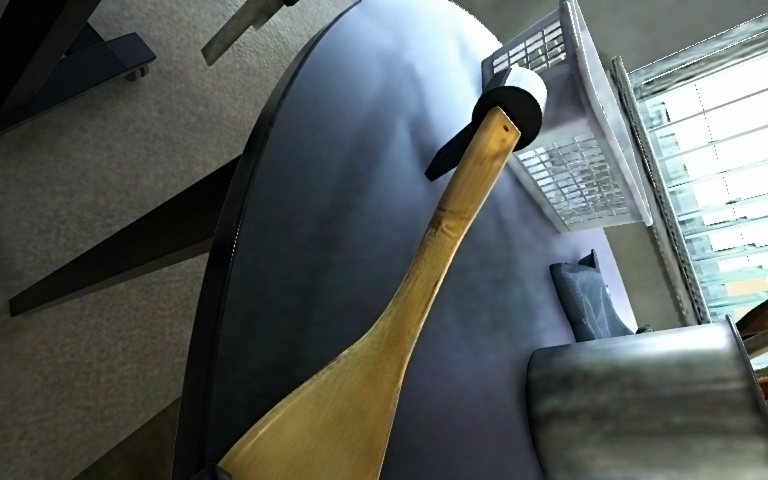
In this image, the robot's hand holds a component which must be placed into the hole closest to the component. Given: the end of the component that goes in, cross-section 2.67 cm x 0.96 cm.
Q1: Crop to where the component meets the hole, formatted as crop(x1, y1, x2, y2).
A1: crop(430, 60, 570, 200)
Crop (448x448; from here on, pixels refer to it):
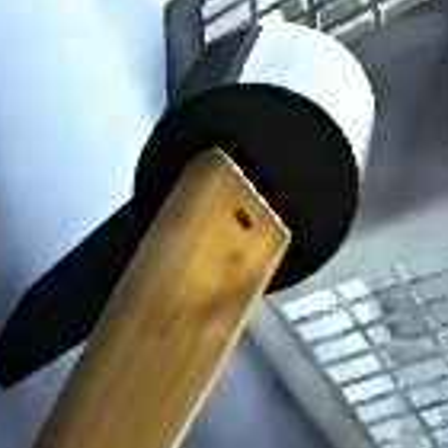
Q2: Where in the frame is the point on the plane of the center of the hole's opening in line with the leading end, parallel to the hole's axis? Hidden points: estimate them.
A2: [242, 195]
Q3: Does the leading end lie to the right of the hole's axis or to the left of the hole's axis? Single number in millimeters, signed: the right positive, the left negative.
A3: 0.0
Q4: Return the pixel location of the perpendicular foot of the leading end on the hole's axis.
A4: [241, 197]
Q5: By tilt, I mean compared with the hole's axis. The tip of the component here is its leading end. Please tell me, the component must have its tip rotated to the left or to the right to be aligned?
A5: To the left.
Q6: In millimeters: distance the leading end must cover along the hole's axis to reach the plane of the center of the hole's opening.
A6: 1.1 mm
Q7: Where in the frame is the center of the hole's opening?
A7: [242, 195]
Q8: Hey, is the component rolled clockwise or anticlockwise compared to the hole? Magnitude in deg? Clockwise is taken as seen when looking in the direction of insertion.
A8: Clockwise, 1 deg
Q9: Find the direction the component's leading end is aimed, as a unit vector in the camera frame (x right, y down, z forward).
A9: [0.43, -0.66, 0.62]
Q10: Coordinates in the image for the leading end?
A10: [241, 197]
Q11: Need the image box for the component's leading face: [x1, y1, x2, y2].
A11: [193, 145, 290, 248]
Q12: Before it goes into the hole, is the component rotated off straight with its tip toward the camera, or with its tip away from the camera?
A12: It's rotated with its tip toward the camera.
